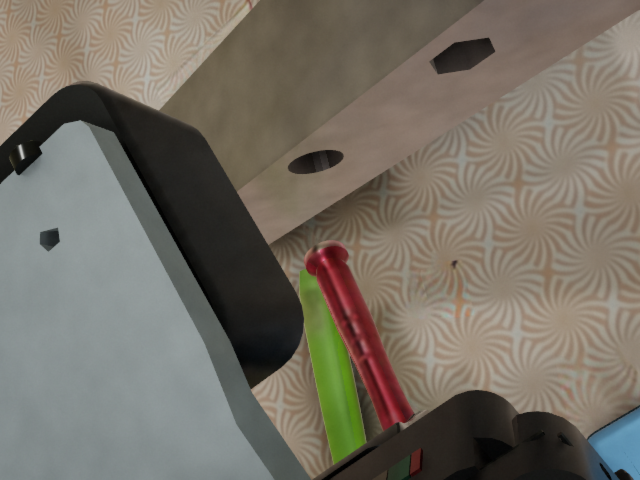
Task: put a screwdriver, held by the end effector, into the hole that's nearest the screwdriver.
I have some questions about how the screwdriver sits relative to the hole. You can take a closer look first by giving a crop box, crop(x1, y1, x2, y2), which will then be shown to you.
crop(190, 80, 480, 370)
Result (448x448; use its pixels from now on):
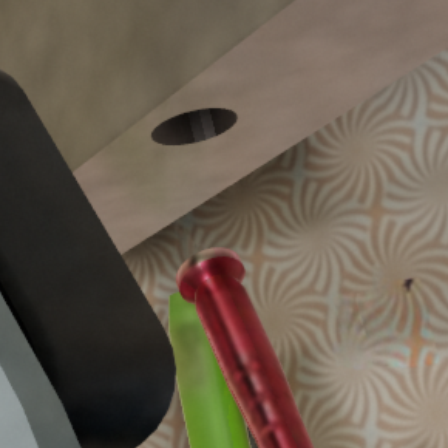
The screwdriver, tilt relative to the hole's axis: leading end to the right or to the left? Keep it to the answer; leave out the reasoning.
Left
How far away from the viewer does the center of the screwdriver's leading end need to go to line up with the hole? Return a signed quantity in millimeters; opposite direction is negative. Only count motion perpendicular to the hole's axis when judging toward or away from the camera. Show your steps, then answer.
Leading end at [206, 268], hole at [194, 127]
Gap along the axis ≈ 29.9 mm
Pushed straight in, it lands at [173, 129]
Its miss has a component of 2.9 px toward the viewer
Scale that way ≈ 1.76 px/mm
Offset = 2.9 / 1.76 = 1.6 mm
So: 1.6
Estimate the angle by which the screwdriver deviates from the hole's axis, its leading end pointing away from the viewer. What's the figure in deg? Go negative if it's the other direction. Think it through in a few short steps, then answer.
If it were straight, the screwdriver would be seen about 76° from end-on
It's seen about 51° from end-on
Its tail end leans 76 - 51 = 25° toward the viewer, so its leading end points away from the viewer
So: 25
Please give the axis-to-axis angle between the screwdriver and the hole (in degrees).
27°
